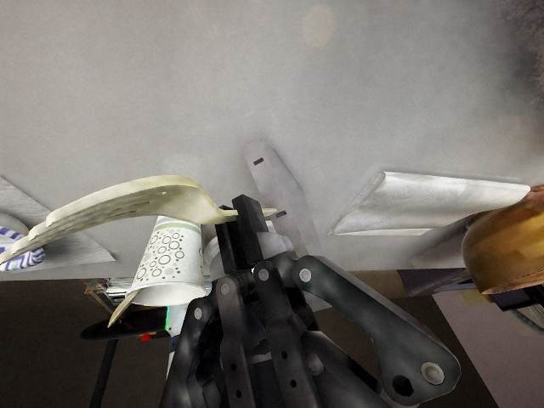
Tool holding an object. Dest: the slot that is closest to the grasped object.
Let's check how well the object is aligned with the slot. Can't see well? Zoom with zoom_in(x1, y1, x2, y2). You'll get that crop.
zoom_in(210, 160, 310, 260)
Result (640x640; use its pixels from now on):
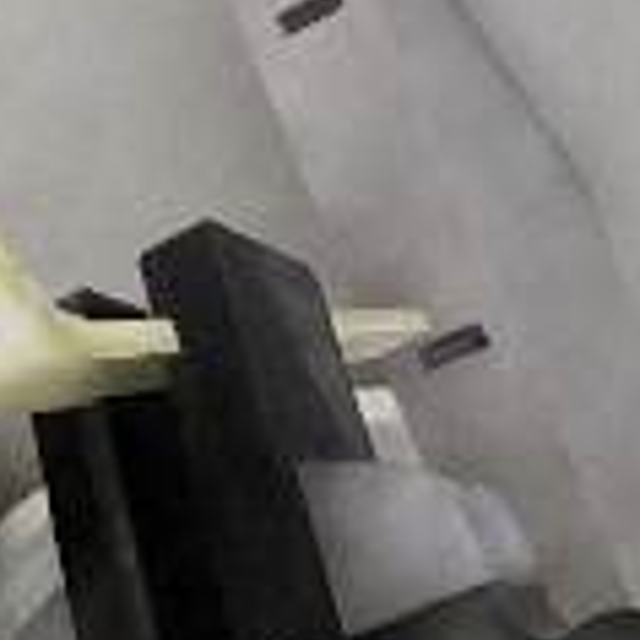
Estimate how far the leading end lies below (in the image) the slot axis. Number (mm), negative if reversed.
-3.0
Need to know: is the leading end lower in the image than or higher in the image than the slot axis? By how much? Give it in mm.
3.0 mm higher
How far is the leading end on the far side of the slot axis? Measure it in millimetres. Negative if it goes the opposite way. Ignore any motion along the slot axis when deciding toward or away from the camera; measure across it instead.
3.9
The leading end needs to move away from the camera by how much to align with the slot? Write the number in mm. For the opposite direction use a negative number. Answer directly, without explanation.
-3.9
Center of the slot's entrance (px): [451, 346]
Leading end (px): [397, 333]
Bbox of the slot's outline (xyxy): [414, 319, 489, 373]
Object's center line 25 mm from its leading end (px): [332, 339]
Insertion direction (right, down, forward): [0.33, 0.00, 0.94]
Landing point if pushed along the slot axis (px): [424, 330]
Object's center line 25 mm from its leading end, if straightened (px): [329, 342]
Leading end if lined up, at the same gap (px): [426, 351]
